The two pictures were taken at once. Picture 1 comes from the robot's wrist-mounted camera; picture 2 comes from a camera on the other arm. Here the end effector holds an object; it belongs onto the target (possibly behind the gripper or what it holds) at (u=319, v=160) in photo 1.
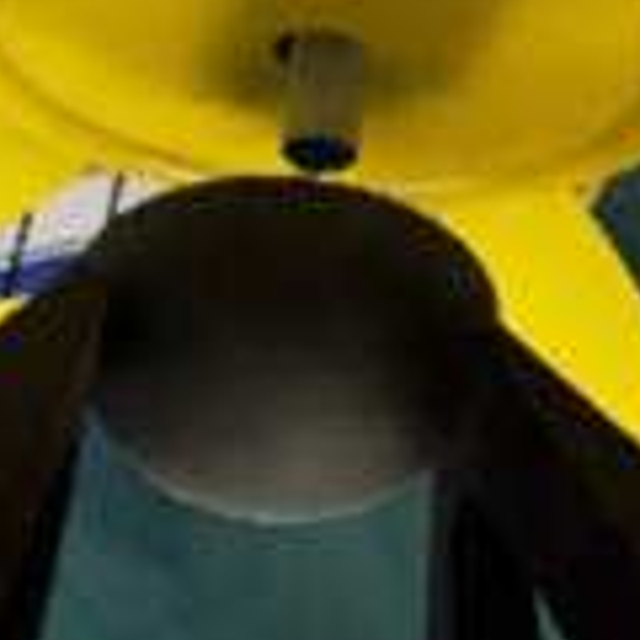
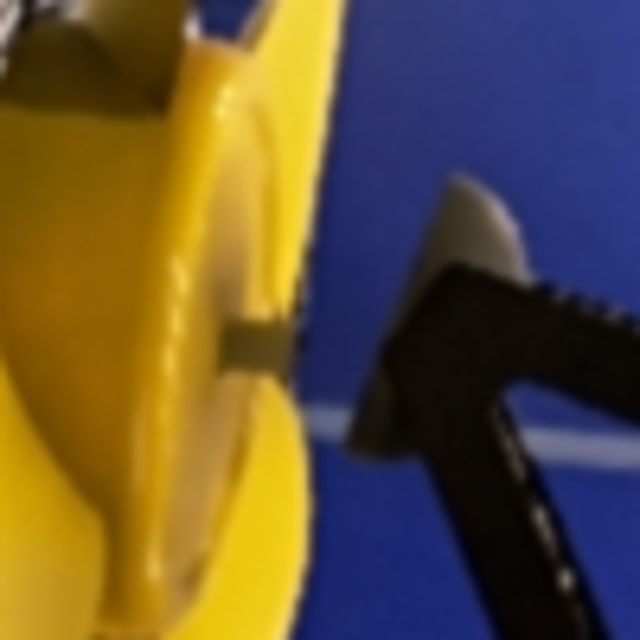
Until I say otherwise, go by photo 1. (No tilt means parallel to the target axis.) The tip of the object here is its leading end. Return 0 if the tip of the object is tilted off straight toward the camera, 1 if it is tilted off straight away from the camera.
1
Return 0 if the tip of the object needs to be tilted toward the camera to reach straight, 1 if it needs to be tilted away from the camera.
0
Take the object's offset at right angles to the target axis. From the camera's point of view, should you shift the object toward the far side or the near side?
The near side
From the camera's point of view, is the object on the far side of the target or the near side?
The far side
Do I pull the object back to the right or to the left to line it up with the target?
right
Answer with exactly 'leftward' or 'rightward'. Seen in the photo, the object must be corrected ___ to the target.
rightward
